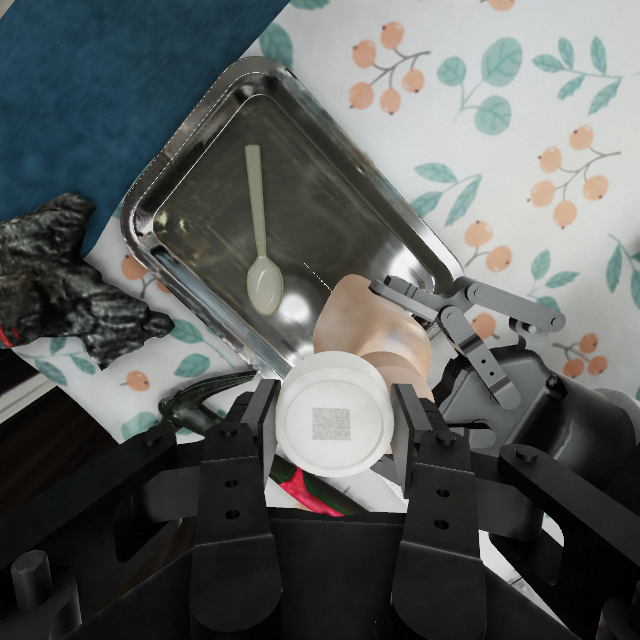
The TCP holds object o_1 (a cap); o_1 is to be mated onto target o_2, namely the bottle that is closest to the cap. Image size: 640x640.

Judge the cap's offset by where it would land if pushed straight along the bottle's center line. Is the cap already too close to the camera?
Yes

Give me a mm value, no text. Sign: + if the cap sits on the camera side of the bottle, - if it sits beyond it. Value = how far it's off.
11

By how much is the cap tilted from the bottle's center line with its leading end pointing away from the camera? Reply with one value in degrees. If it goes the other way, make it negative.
0

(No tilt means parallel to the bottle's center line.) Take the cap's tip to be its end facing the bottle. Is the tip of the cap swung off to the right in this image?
Yes.

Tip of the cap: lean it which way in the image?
Left
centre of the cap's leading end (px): (333, 402)
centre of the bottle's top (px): (387, 411)
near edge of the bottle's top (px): (375, 367)
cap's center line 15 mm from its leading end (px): (333, 422)
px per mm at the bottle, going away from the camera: 2.4
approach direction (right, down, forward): [-0.03, -0.23, 0.97]
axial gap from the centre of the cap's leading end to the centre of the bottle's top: 3 mm
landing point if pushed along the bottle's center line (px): (333, 399)
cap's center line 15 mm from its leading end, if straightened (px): (336, 421)
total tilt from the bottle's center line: 4 degrees
